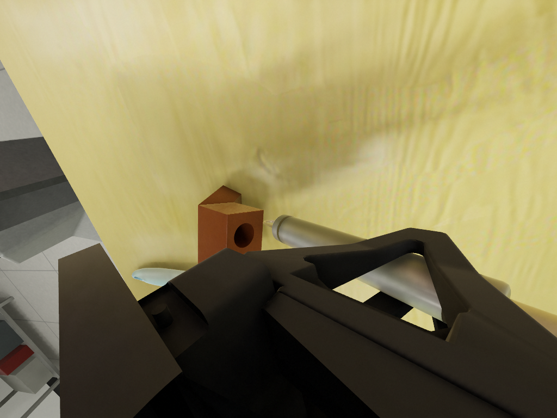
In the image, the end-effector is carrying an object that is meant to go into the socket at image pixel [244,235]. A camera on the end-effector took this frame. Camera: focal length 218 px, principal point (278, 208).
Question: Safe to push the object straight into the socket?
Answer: No. Tilt the object's back end 4 degrees toward the top of the picture and 12 degrees further from the camera, pivoting on its leading end. Shift the object 16 mm toward the bottom of the picture and 2 mm nearer to the camera. Then push it straight in.
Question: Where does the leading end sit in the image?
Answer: (266, 221)
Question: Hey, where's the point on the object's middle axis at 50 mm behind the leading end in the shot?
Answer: (311, 239)
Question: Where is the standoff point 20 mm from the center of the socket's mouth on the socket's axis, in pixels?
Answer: (261, 242)
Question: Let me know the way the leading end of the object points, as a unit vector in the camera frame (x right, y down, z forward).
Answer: [-0.58, -0.17, 0.80]
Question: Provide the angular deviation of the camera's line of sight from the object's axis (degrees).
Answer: 35 degrees
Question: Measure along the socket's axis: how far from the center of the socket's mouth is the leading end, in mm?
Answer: 15 mm
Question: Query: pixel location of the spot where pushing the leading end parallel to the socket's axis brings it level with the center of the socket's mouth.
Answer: (253, 217)
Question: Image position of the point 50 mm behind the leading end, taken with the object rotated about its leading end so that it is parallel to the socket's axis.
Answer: (322, 238)
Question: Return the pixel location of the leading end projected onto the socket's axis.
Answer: (257, 240)
